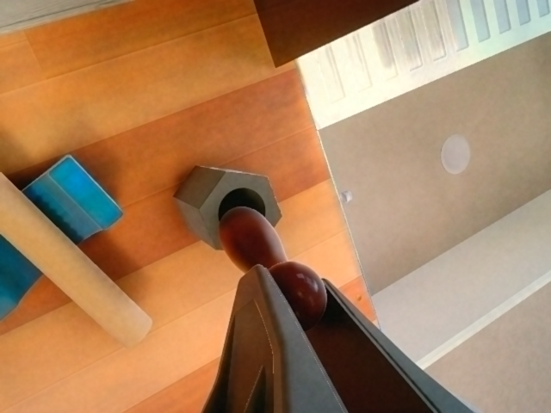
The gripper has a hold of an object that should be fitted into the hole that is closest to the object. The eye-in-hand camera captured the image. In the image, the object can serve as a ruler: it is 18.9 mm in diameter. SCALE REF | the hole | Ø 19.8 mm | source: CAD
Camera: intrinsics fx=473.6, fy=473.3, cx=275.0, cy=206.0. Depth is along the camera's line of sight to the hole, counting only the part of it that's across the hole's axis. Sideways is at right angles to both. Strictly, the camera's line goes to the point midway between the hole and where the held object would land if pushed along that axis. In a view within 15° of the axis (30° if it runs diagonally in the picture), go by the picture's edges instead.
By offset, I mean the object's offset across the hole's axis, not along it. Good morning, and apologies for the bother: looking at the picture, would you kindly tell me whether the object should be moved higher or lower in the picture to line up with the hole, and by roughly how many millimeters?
Higher, by 5.5 mm
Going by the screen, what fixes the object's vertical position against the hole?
Bring it higher
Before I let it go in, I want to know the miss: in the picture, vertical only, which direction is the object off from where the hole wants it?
Down
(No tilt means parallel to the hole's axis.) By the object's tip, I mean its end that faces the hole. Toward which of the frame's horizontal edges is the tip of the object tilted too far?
Toward the top edge
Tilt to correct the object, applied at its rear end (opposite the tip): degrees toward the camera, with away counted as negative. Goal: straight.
-4.2°
